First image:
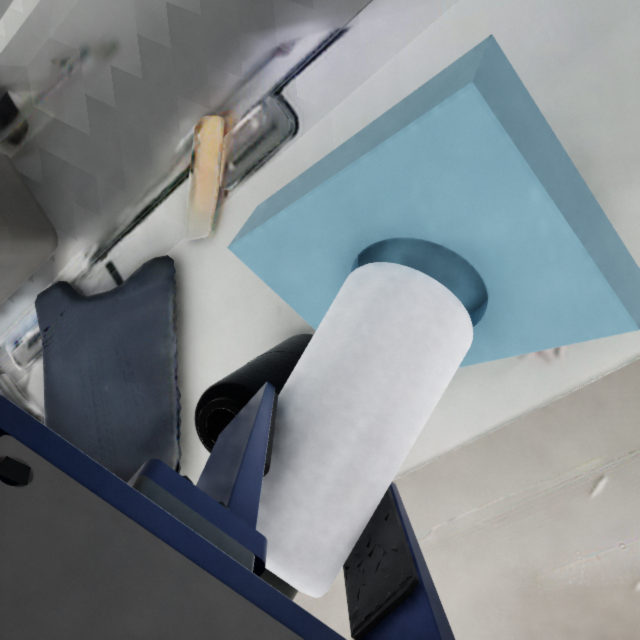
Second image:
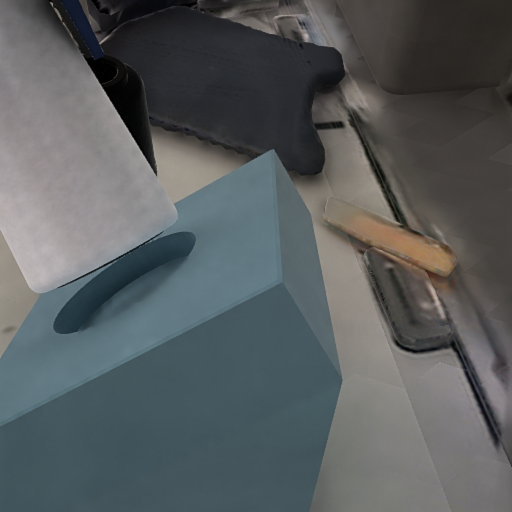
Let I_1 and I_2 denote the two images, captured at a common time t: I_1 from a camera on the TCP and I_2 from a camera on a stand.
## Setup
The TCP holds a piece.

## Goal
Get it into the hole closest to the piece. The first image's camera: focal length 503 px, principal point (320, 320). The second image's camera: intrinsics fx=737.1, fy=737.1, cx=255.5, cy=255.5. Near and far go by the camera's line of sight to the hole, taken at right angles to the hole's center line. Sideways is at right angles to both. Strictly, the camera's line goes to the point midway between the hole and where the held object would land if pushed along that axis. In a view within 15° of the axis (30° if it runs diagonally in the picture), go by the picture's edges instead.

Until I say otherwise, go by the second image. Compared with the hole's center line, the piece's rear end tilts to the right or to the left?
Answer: Right
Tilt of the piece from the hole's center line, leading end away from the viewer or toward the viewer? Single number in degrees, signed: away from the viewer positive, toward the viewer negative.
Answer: -10
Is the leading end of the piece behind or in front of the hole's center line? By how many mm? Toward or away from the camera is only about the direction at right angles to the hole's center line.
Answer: 0.3 mm in front
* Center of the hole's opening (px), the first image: (415, 292)
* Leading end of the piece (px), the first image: (410, 307)
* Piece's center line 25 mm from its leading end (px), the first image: (382, 354)
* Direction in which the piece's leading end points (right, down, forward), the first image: [0.51, -0.75, 0.43]
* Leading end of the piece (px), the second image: (110, 258)
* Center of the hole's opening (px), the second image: (124, 279)
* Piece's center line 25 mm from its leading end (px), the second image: (74, 194)
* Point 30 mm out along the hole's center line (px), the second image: (74, 208)
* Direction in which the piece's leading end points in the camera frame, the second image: [0.46, 0.88, 0.15]
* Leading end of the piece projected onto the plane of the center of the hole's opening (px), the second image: (125, 279)
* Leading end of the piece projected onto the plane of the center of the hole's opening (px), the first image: (415, 291)
